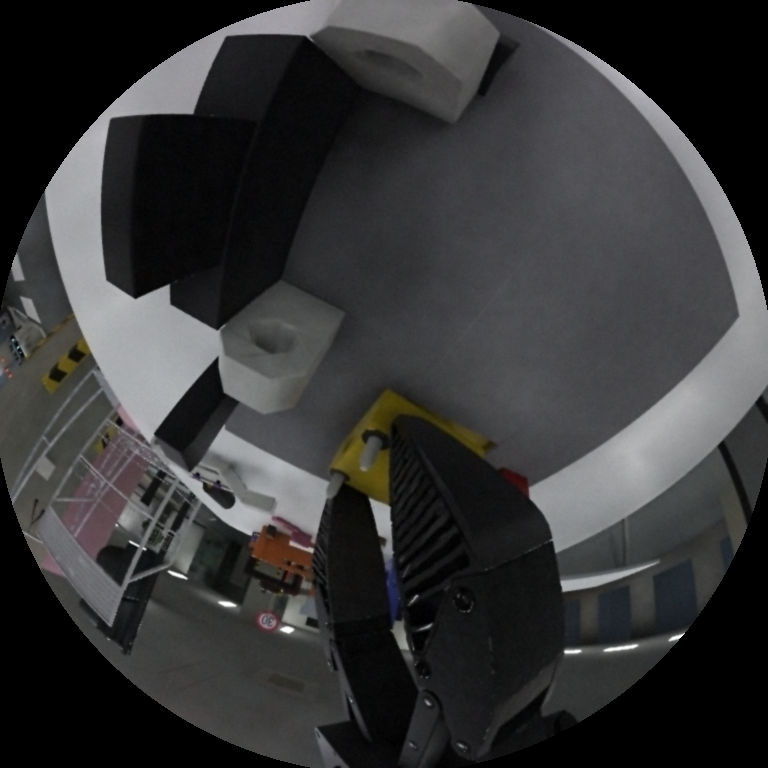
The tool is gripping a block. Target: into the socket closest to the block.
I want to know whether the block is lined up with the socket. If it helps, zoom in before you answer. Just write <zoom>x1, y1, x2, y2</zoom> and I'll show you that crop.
<zoom>270, 190, 550, 470</zoom>
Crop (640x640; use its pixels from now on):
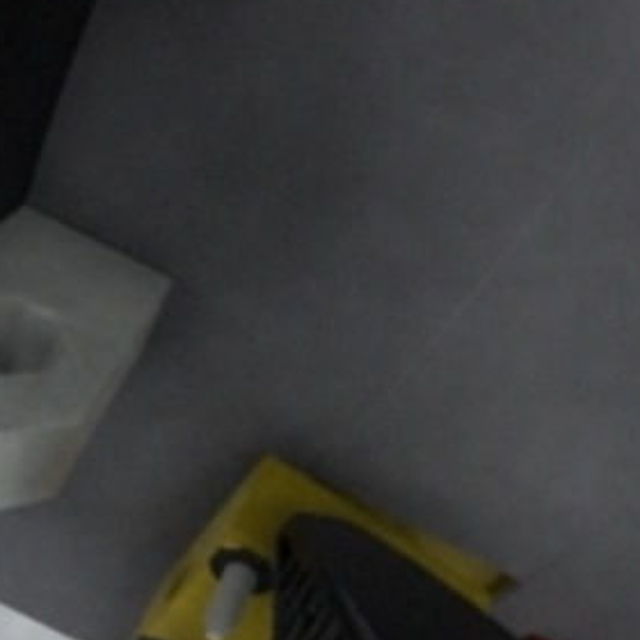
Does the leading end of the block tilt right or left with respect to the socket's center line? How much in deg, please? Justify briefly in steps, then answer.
Leading end at (315, 584)
10 mm back along its center line: (301, 627)
If it were straight, that would be at (307, 629)
The difference has a component of 6.6 px left
At about 5.67 px/mm, that's 6.6 / 5.67 = 1.2 mm
Its tail end leans asin(1.2 / 10) = 7° that way, so its leading end points right
Final answer: Right, 7°
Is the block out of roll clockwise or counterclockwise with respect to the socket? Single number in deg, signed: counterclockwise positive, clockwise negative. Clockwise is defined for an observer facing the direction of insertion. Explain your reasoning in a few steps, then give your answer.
Across its leading end, its midline runs from (210, 521) to (409, 638)
Matched to the socket, that would run from (209, 522) to (410, 638)
So it's rolled about 1° clockwise
Final answer: -1
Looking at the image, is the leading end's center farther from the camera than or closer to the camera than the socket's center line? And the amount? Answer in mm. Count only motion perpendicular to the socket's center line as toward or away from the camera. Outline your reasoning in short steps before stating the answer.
Leading end at (315, 584), socket at (355, 595)
Gap along the axis ≈ 5.2 mm
Pushed straight in, it lands at (318, 562)
Its miss has a component of 28.4 px closer to the camera
Scale that way ≈ 2.95 px/mm
Offset = 28.4 / 2.95 = 9.6 mm
Final answer: Closer, 9.6 mm
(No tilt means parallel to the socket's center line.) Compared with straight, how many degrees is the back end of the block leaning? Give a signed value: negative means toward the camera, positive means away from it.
-2°
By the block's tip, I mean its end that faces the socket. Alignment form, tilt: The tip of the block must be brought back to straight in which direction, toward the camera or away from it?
The tip must be brought back 2° toward the camera.
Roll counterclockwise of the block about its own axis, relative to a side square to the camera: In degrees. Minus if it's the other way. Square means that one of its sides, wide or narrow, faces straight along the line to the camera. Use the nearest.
-22
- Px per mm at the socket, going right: 4.9
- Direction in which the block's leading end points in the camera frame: [0.30, -0.62, 0.73]
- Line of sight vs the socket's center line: 56°
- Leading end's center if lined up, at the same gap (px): (352, 617)
